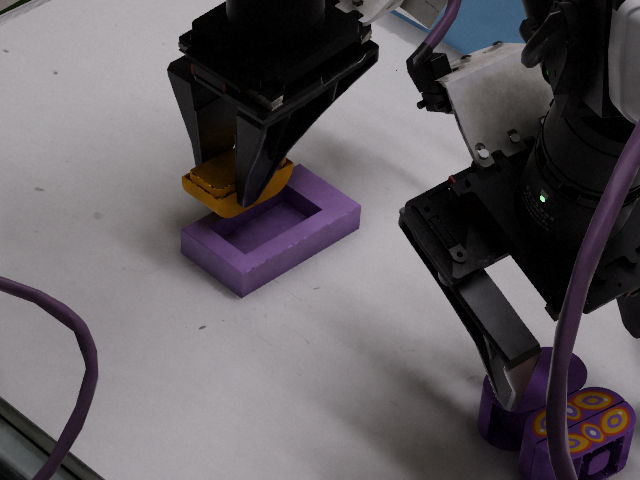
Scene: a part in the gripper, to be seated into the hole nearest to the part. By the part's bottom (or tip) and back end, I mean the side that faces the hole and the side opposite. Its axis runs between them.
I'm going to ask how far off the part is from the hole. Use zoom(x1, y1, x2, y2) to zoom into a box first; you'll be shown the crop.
zoom(60, 10, 340, 290)
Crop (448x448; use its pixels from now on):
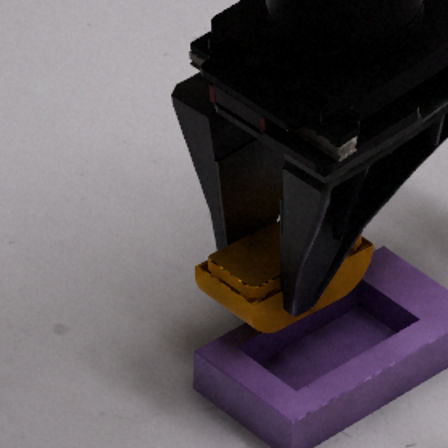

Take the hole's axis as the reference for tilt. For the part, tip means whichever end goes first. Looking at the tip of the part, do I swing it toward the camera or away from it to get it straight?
Away

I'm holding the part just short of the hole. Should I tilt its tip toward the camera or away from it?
Away from the camera.

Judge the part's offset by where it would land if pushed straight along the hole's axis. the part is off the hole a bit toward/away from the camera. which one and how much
away, 15.3 mm

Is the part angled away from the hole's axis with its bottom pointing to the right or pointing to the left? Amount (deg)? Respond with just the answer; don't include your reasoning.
left, 2 degrees

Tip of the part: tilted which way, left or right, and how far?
2° to the left

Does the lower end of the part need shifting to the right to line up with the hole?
yes

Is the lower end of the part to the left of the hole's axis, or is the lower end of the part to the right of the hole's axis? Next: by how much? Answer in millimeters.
left, 18.6 mm

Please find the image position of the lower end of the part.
(282, 294)

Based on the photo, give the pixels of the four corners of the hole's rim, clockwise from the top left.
(236, 347), (360, 277), (420, 319), (296, 391)

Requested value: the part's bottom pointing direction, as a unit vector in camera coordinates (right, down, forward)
[-0.09, 0.79, 0.61]

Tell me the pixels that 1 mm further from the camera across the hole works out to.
1.7

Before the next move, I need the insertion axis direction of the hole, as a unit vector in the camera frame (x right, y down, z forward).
[-0.06, 0.76, 0.65]

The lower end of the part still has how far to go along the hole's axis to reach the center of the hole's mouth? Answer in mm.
5.4 mm

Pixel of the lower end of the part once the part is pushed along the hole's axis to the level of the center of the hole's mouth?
(281, 305)
